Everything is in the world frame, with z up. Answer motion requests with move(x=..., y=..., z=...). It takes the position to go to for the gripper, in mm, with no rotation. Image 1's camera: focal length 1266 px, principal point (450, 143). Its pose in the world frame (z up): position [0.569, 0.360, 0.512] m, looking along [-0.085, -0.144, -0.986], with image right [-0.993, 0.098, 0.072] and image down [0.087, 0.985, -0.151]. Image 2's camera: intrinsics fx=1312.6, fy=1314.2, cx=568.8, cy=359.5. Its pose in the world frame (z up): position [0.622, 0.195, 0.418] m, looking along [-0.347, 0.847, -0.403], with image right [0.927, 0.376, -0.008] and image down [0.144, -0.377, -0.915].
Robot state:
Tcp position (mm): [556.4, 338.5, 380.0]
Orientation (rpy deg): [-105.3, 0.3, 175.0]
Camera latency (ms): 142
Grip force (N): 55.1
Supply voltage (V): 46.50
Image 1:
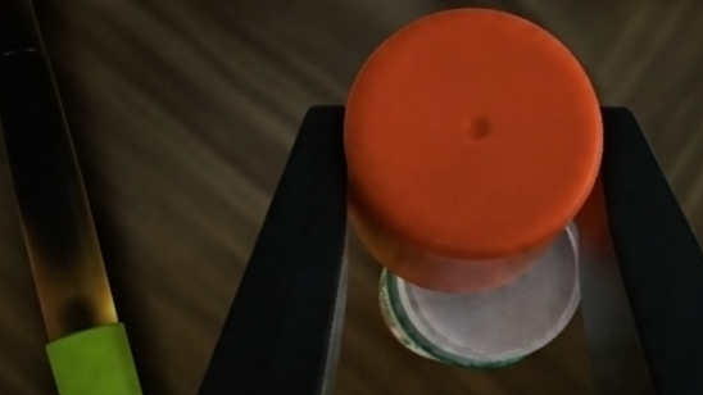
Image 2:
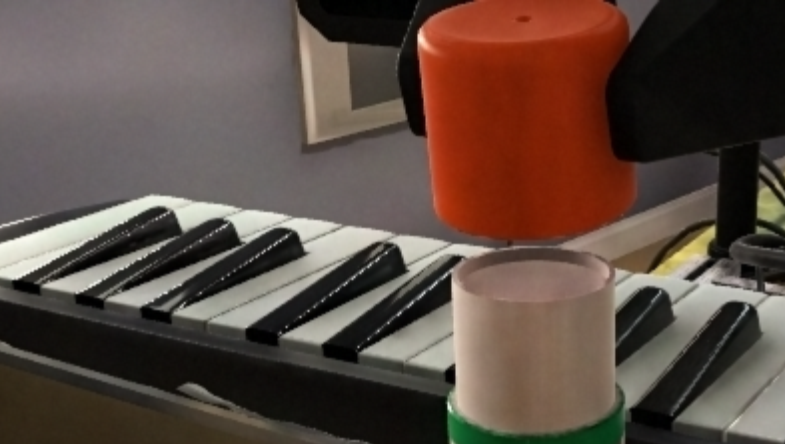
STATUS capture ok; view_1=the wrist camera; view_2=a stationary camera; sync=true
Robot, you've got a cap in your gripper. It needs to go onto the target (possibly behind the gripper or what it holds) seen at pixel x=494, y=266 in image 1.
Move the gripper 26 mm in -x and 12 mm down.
move(x=530.4, y=338.5, z=368.0)

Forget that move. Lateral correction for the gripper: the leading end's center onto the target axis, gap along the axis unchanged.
move(x=551.7, y=347.9, z=380.0)

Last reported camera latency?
142 ms
